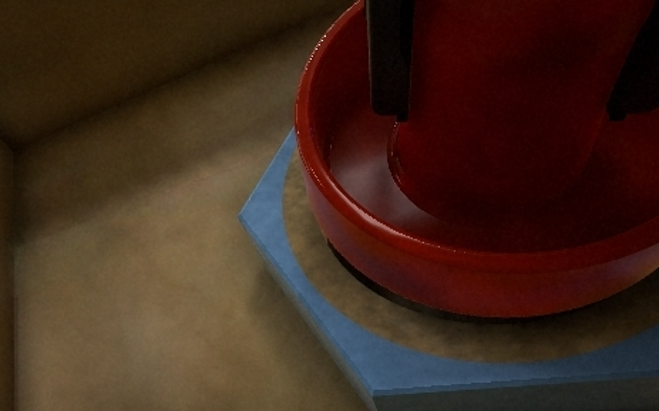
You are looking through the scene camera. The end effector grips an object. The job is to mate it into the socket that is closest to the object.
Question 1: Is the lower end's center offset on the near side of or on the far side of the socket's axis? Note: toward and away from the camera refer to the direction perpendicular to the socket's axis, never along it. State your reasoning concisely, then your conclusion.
Lower end at [486, 153], socket at [483, 170]
Gap along the axis ≈ 9.6 mm
Pushed straight in, it lands at [484, 182]
Its miss has a component of 11.8 px to the near side
Scale that way ≈ 3.62 px/mm
Offset = 11.8 / 3.62 = 3.3 mm
Answer: near side
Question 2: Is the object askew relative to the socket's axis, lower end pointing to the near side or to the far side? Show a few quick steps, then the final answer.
If it were straight, the object would be seen about 40° from end-on
It's seen about 37° from end-on
Its upper end leans 40 - 37 = 3° to the near side, so its lower end points to the far side
Answer: far side
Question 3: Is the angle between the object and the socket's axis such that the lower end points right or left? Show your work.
Lower end at [486, 153]
30 mm back along its center line: [513, 39]
If it were straight, that would be at [494, 34]
The difference has a component of 19.3 px right
At about 6.9 px/mm, that's 19.3 / 6.9 = 2.8 mm
Its upper end leans asin(2.8 / 30) = 5° that way, so its lower end points left
Answer: left
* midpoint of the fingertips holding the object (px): [505, 73]
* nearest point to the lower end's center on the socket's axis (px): [485, 141]
